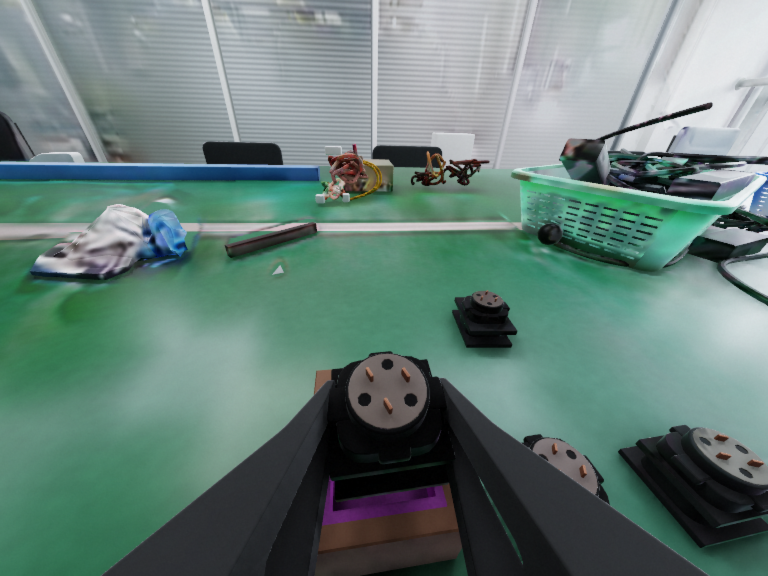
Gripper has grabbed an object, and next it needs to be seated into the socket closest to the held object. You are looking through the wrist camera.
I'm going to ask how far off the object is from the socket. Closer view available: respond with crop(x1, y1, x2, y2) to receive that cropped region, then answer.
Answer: crop(240, 206, 610, 576)
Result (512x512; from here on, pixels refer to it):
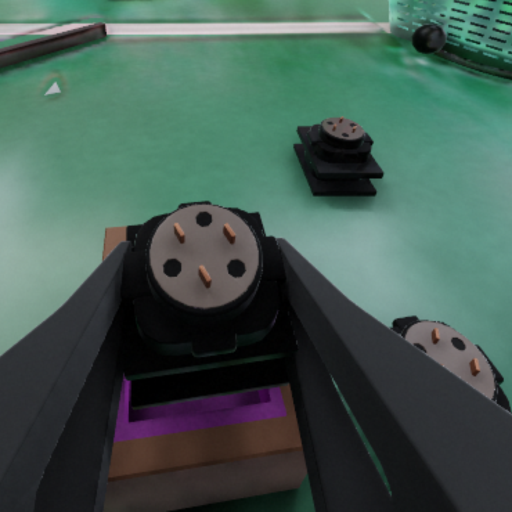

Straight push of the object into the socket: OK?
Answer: Not yet. Swing the object's top 10° to the far side, pivoting on its leading end. Move the object 3.1 mm left and 4.8 mm to the far side. Then push it straight in.

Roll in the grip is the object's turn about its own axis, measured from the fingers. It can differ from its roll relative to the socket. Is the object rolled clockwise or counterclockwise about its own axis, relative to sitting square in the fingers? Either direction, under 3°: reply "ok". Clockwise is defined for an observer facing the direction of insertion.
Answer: counterclockwise

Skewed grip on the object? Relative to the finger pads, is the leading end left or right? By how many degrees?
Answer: 1° left
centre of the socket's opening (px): (190, 330)
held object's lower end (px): (201, 308)
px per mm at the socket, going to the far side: 3.0
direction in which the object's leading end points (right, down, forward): [-0.02, 0.74, 0.67]
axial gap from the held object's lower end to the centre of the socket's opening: 22.1 mm
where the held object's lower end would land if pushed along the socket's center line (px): (199, 346)
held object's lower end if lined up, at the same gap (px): (191, 293)
